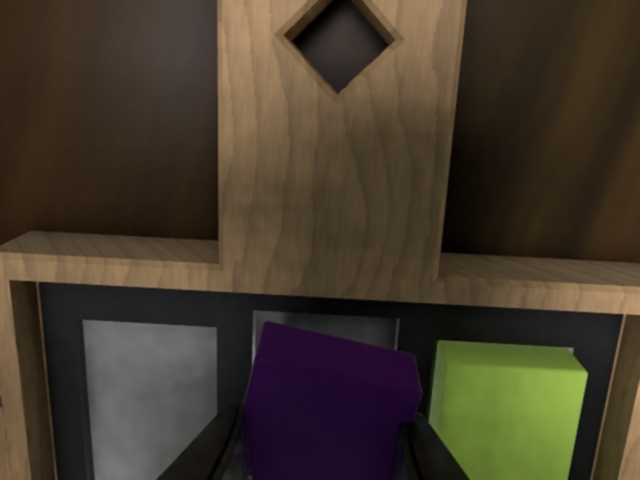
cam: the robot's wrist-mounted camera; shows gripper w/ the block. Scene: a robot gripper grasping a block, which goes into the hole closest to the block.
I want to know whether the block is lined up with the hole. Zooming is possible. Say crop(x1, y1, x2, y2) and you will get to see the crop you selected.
crop(160, 160, 480, 480)
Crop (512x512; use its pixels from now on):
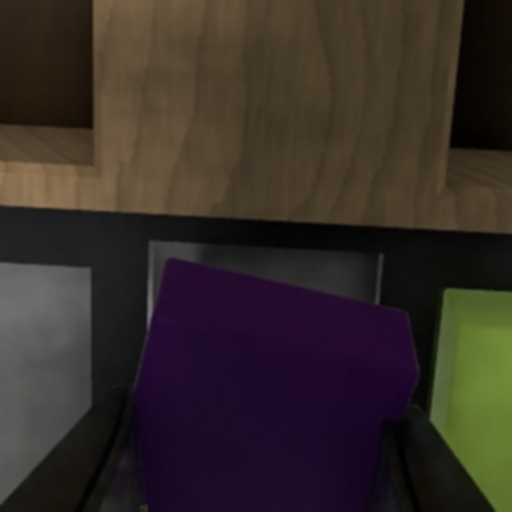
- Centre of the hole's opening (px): (260, 352)
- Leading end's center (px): (258, 378)
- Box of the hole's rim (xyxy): [145, 239, 384, 458]
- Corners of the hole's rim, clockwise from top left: (147, 239), (384, 252), (366, 458), (145, 444)
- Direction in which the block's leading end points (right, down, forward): [0.04, -0.41, 0.91]
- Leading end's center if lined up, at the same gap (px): (255, 413)
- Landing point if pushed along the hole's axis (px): (263, 320)
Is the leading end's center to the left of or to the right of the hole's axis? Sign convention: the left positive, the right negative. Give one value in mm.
0.0
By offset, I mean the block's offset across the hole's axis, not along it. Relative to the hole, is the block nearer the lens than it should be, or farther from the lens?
Nearer
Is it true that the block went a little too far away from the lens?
No
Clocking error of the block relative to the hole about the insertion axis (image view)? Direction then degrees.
CW 12 deg
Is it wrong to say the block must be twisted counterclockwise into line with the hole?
No
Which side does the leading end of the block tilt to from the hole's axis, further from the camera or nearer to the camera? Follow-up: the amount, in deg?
8 deg nearer
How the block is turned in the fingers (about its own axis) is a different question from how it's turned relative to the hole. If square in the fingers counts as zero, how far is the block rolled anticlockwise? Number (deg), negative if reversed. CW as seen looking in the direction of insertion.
-12
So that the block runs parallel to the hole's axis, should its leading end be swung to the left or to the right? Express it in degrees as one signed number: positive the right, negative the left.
1
